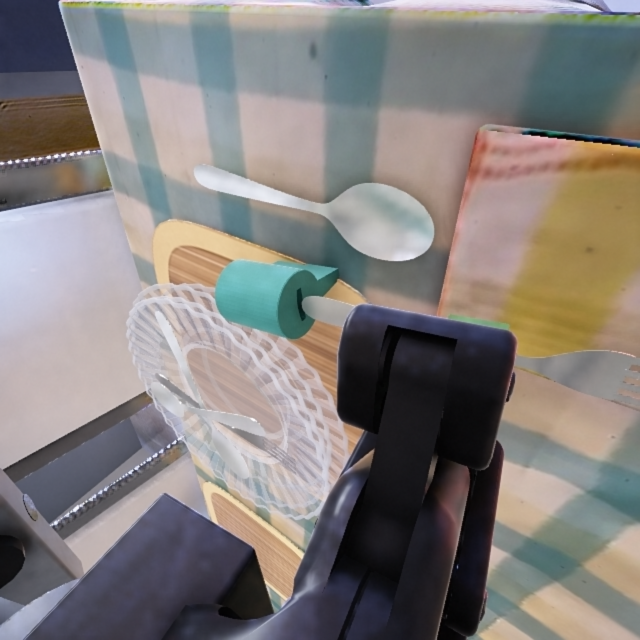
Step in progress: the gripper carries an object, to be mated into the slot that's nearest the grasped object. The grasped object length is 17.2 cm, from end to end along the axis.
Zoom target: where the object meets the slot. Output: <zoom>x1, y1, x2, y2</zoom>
<zoom>260, 260, 360, 360</zoom>
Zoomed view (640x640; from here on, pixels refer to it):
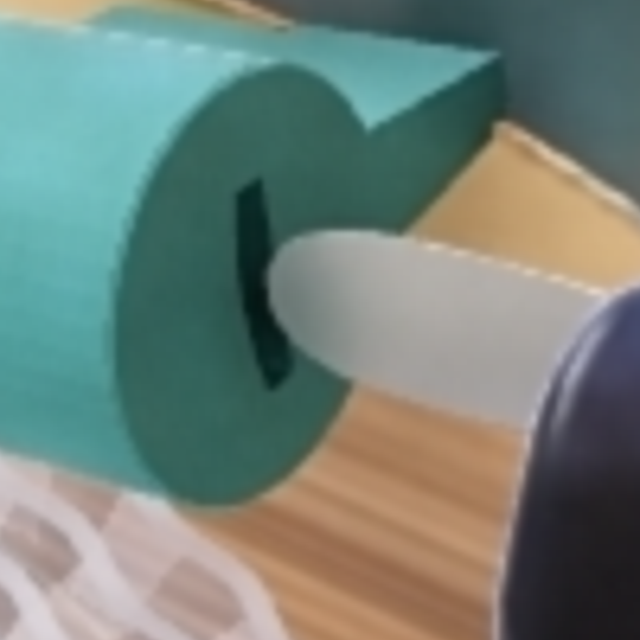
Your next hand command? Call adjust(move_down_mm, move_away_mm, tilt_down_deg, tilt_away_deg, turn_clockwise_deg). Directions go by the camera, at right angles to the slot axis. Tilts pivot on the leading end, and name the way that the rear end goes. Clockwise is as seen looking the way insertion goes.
adjust(0.2, 2.9, 0, -5, 0)
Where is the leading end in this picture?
(270, 289)
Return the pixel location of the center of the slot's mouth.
(260, 290)
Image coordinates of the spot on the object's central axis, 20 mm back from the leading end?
(484, 339)
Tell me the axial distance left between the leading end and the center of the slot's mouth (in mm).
3.0 mm
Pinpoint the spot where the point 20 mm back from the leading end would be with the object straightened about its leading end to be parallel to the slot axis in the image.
(474, 336)
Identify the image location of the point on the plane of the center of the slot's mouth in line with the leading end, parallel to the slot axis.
(241, 283)
